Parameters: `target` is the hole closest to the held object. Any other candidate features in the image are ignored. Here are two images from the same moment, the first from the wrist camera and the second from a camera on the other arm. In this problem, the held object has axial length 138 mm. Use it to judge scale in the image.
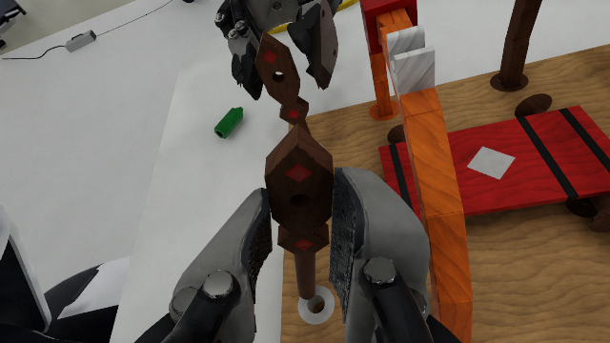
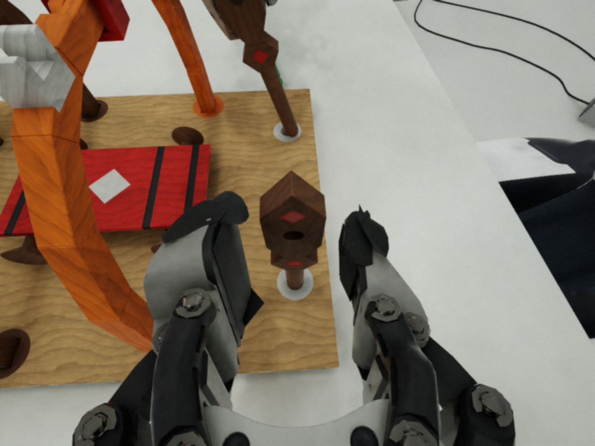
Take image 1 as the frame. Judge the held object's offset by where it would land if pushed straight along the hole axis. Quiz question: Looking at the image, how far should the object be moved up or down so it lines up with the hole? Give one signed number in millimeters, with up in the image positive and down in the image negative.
-6.2 mm

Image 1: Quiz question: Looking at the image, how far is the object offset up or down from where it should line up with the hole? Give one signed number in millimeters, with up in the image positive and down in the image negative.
+6.2 mm

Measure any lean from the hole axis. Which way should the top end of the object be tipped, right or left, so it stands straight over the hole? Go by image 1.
It should be tipped left.
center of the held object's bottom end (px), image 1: [307, 293]
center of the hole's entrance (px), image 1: [315, 304]
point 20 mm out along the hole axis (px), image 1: [306, 292]
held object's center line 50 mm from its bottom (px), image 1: [304, 257]
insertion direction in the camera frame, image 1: [0.29, 0.62, 0.73]
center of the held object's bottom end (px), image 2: [293, 133]
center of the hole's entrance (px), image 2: [287, 131]
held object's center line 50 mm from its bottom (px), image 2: [273, 83]
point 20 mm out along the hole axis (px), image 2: [286, 112]
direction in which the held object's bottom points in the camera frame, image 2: [0.26, 0.43, 0.86]
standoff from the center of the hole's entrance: 3.4 mm
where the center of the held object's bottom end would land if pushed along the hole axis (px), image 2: [293, 136]
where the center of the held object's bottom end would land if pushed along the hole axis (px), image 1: [308, 295]

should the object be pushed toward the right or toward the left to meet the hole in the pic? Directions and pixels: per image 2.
toward the left
